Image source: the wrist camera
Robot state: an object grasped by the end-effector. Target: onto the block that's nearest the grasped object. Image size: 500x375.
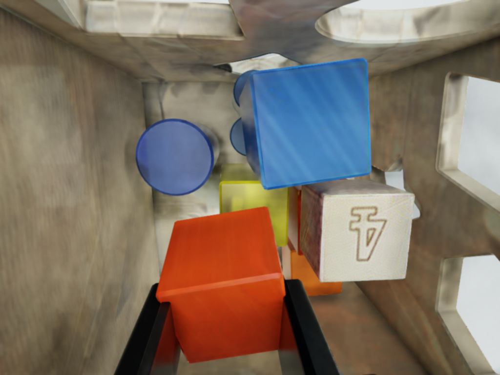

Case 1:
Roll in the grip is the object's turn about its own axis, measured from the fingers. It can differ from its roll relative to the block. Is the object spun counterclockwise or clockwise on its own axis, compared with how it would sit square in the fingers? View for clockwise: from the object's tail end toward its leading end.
Counterclockwise
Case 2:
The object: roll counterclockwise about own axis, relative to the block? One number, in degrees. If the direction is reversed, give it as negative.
+11
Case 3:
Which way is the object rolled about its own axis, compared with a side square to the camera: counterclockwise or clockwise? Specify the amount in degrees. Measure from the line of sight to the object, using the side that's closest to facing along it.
Counterclockwise, 10 degrees
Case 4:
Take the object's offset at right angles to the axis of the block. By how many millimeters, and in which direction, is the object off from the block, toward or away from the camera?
1.8 mm away from the camera
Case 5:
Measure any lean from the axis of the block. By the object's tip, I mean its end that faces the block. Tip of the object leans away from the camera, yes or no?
No
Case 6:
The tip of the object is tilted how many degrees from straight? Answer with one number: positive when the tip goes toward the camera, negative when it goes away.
+18°
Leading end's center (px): (229, 247)
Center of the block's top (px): (254, 215)
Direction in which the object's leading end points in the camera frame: [-0.07, -0.50, 0.86]
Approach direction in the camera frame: [-0.08, -0.21, 0.97]
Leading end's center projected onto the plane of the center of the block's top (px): (228, 224)
